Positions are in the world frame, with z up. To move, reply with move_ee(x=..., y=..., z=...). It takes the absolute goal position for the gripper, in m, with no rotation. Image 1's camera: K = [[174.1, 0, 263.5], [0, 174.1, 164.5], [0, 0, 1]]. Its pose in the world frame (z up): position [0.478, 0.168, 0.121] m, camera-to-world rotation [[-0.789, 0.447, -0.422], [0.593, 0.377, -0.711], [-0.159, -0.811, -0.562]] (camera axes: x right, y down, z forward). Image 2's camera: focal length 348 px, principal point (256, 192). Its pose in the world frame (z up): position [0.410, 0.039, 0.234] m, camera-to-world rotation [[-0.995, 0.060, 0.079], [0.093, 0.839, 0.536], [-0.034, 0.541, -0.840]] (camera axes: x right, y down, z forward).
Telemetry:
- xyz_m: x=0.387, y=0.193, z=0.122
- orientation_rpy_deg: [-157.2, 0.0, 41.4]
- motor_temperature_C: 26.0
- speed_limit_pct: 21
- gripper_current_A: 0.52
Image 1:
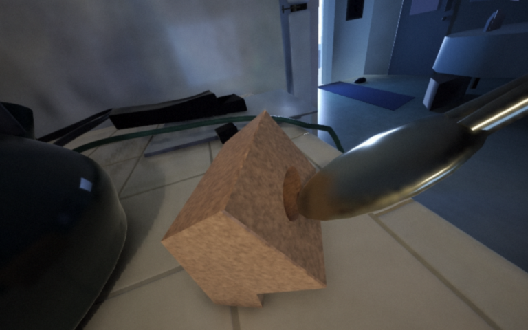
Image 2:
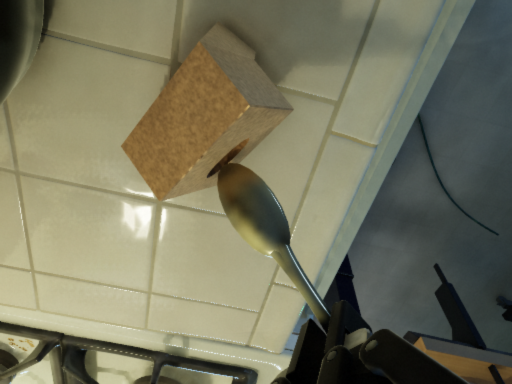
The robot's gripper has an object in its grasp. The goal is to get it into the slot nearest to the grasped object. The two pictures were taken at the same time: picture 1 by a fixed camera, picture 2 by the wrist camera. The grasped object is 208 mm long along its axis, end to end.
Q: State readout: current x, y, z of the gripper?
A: x=0.387, y=0.193, z=0.122
